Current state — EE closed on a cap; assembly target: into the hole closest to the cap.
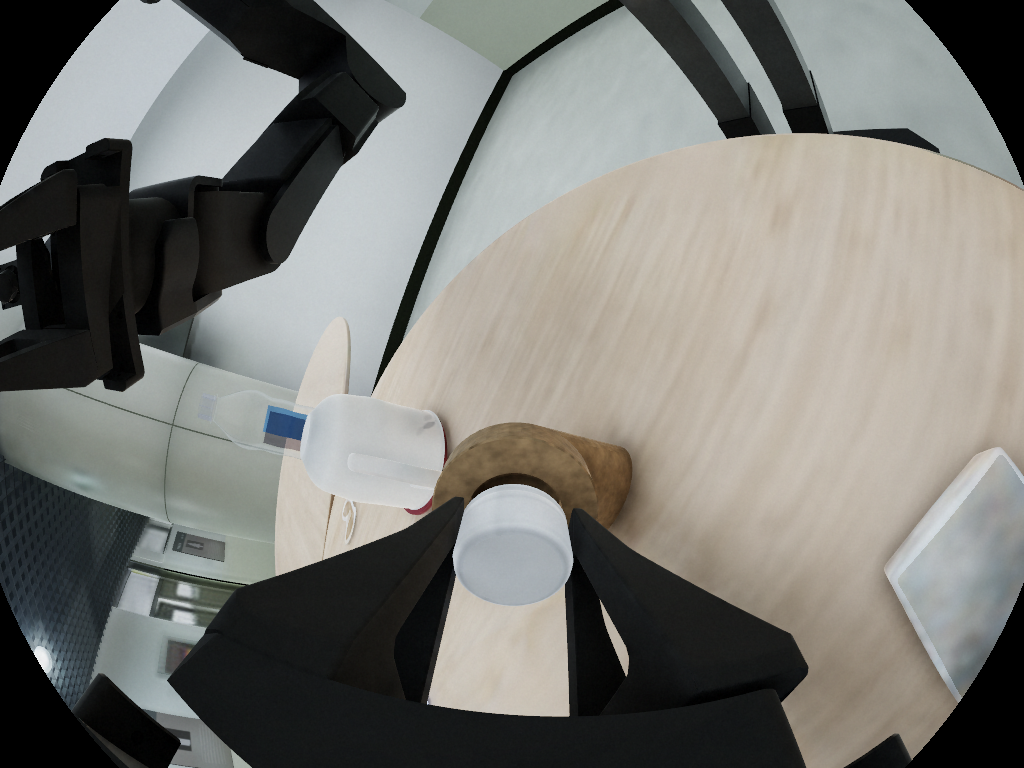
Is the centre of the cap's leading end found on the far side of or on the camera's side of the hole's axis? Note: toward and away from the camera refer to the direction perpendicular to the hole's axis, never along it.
camera's side
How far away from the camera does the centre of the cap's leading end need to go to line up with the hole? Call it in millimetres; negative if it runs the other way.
8
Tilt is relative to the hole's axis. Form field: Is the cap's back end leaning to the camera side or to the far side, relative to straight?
The back end leans 4.1° to the far side.
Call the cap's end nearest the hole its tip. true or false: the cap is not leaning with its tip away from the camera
true
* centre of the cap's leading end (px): (513, 523)
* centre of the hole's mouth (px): (515, 515)
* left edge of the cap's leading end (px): (463, 521)
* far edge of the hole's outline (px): (513, 552)
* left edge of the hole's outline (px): (467, 513)
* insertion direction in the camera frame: [0.02, -0.20, 0.98]
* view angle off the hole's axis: 31.7°
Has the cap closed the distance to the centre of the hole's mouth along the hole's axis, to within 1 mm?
no
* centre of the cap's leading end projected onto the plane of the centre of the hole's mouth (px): (514, 496)
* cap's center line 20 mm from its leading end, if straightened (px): (512, 563)
